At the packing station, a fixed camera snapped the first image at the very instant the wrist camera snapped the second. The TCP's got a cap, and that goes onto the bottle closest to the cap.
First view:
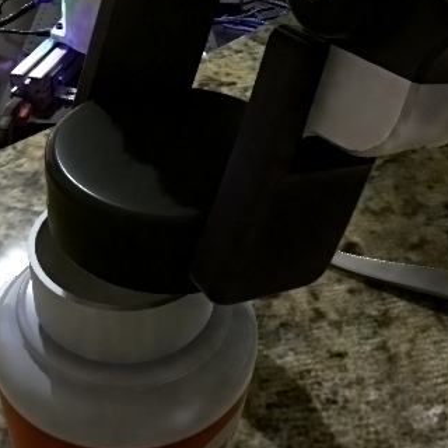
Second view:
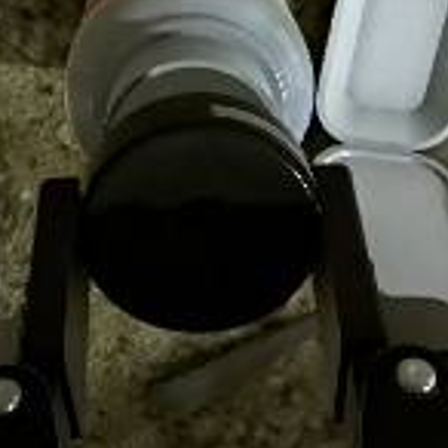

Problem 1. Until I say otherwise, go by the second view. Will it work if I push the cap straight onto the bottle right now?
No. Move the cap 8 mm towards the camera. Then slide it straight on.
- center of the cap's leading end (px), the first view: [168, 210]
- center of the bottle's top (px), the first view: [123, 240]
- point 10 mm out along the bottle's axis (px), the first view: [123, 194]
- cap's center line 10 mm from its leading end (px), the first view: [171, 163]
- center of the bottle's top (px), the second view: [193, 145]
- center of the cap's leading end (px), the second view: [198, 195]
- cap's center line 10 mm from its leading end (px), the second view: [200, 225]
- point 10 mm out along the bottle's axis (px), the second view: [194, 170]
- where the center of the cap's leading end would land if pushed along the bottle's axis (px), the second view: [198, 188]
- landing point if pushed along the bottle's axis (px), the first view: [167, 223]
